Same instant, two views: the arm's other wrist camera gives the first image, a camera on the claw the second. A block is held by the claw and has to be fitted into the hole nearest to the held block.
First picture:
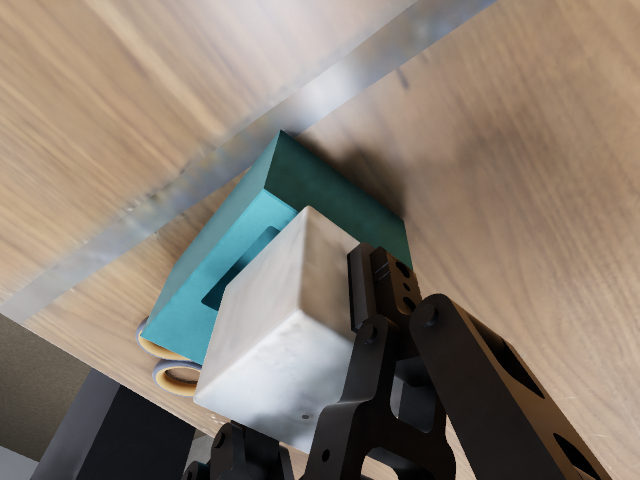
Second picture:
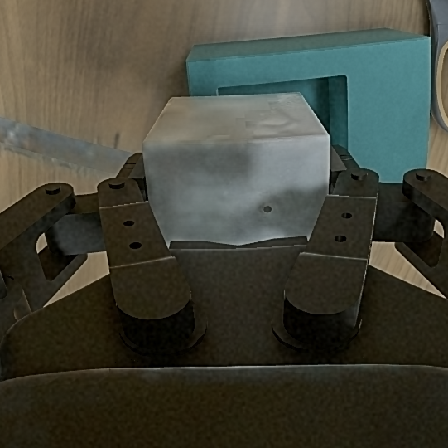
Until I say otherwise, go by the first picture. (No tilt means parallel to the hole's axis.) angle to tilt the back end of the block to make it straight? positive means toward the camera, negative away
-2°
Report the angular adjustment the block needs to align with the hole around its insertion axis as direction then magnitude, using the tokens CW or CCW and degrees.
CCW 2
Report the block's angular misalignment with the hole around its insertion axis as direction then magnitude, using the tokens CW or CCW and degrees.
CW 2
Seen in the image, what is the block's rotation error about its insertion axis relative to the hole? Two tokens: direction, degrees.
clockwise 2
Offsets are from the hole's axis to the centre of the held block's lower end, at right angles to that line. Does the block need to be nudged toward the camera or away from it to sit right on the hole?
Away from it
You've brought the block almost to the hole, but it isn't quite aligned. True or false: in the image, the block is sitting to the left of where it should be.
False
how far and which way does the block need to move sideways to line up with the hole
12 mm left
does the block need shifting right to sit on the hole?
no
